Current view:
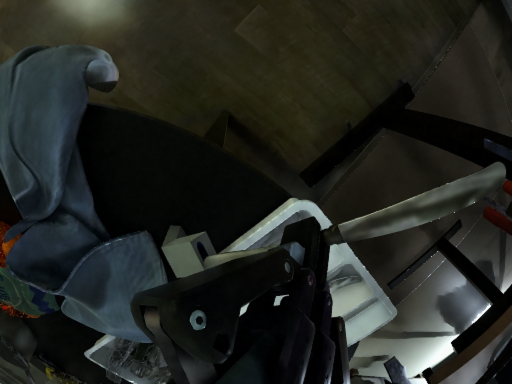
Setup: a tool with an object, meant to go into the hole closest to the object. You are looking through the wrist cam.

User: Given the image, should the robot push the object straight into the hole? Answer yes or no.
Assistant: No. Swing the object's back end 4° down in the image, pivoting on its leading end. Move the object 11 mm up in the image and 5 mm away from the camera. Then push it straight in.
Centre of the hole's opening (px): (204, 255)
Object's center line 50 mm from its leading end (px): (251, 258)
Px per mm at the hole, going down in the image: 1.1
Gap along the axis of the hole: 5 mm
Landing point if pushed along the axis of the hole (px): (202, 268)
